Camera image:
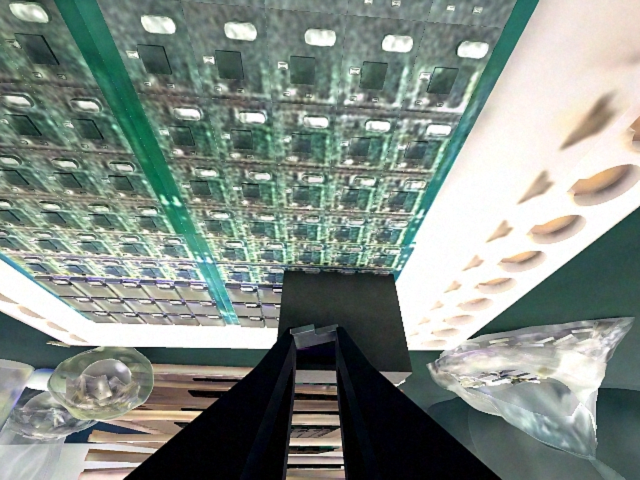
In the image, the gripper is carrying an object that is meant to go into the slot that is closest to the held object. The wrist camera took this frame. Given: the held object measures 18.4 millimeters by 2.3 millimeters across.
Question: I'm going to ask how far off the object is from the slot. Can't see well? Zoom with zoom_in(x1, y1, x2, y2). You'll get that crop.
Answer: zoom_in(250, 280, 360, 390)
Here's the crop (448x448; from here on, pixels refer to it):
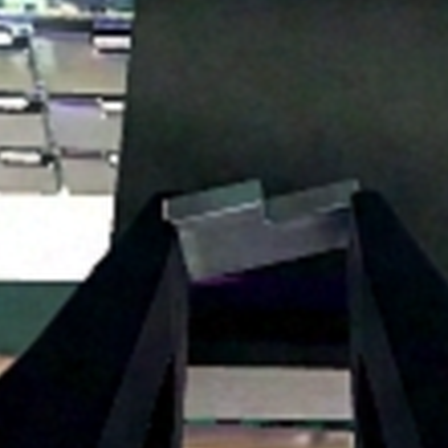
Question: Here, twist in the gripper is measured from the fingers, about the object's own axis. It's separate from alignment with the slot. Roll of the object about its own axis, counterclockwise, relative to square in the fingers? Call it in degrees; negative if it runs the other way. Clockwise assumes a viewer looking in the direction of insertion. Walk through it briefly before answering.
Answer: Across its leading end, its midline runs from (182, 273) to (353, 233)
Square in the fingers, that would run from (180, 253) to (356, 252)
So it's rolled about 12° counterclockwise
Answer: 12
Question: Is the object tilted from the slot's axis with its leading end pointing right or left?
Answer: right
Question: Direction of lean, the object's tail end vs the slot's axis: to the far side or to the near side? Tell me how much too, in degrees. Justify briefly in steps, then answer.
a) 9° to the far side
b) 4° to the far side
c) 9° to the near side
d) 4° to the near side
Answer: If it were straight, the object would be seen about 19° from end-on
It's seen about 15° from end-on
Its tail end leans 19 - 15 = 4° to the near side, so its leading end points to the far side
Answer: d
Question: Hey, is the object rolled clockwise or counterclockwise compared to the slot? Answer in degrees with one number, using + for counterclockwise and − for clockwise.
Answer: 13
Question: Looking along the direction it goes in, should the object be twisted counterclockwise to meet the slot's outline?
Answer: No.
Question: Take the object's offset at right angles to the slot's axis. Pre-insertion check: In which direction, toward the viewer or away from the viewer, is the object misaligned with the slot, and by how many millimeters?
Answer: Away from the viewer, 1.9 mm
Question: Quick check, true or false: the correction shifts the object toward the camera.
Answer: True
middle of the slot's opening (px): (284, 308)
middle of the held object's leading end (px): (268, 253)
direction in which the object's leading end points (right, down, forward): [0.00, 0.58, 0.81]
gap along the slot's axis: 11.4 mm
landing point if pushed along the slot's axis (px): (264, 287)
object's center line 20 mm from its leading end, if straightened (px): (278, 178)
